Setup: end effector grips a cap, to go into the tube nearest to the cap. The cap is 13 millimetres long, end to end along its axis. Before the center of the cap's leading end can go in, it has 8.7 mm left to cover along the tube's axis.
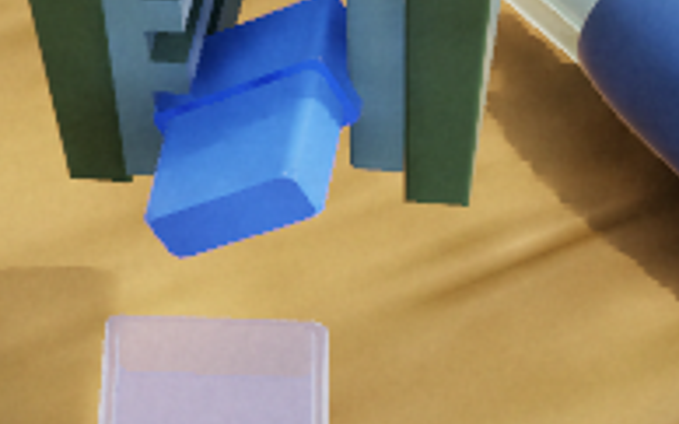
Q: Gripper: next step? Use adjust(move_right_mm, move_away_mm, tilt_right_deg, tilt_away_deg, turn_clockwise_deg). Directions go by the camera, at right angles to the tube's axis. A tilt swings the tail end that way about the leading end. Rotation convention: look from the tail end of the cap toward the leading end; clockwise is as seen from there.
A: adjust(-0.6, 0.1, -8, 0, -33)
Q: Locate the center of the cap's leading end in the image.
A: [231, 218]
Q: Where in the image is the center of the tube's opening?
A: [216, 349]
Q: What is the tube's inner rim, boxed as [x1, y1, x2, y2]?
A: [117, 319, 316, 378]
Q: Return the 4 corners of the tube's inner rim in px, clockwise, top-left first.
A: [117, 319], [316, 327], [312, 378], [118, 371]
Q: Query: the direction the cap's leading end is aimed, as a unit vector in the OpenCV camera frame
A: [-0.16, 0.83, -0.54]
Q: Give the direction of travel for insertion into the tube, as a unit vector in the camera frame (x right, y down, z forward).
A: [-0.01, 0.84, -0.54]
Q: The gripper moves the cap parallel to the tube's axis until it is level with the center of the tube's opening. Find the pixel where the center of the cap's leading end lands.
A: [228, 349]
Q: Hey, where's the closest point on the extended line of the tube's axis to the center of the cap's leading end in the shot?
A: [220, 219]
